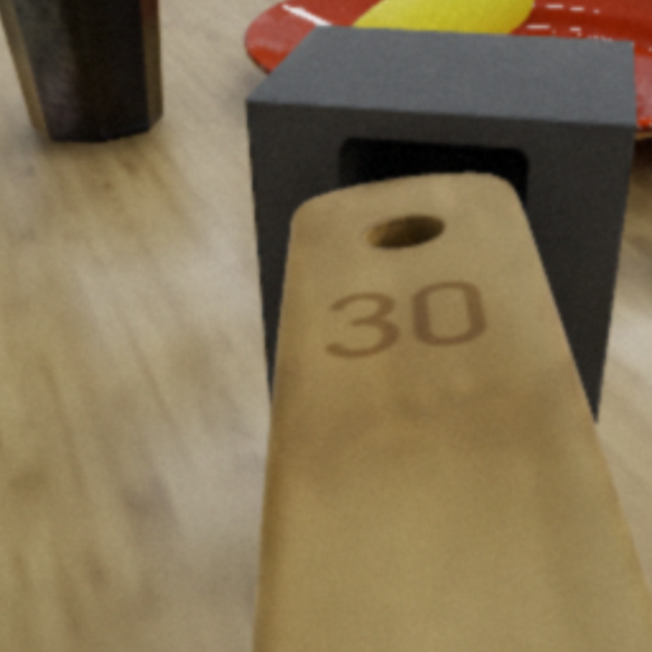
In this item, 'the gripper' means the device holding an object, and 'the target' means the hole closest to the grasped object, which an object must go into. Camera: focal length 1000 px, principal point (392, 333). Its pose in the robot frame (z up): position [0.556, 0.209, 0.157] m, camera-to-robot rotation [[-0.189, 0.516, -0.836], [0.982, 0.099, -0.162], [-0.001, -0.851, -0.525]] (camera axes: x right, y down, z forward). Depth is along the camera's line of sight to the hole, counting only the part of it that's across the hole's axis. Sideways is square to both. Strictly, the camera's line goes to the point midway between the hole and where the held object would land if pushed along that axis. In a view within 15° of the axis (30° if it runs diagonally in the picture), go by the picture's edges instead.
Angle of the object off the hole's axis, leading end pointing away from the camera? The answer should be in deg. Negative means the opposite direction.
6
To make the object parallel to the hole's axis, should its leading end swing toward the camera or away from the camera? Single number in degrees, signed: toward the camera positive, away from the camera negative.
6
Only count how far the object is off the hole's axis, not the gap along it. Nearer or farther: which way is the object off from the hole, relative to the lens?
Nearer
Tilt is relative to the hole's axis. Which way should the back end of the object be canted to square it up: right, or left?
It should be canted left.
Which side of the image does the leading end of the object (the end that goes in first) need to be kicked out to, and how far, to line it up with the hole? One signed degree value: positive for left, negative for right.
-12°
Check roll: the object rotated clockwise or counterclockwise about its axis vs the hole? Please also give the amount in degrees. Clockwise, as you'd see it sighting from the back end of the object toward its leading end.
Counterclockwise, 8°
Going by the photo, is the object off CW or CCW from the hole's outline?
It's off 8° CCW.
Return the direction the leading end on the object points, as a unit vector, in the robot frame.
[-0.97, -0.22, -0.03]
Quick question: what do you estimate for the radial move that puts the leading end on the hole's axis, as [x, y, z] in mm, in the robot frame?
[0.0, 0.4, -4.0]
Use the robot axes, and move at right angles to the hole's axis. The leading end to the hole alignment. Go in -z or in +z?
-z
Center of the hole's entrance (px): (431, 181)
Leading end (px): (403, 209)
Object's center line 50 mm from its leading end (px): (434, 484)
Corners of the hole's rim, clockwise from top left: (337, 136), (530, 149), (524, 226), (339, 211)
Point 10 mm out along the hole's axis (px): (418, 213)
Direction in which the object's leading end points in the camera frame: [-0.03, -0.50, 0.86]
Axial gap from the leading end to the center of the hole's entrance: 18 mm
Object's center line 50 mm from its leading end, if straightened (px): (281, 490)
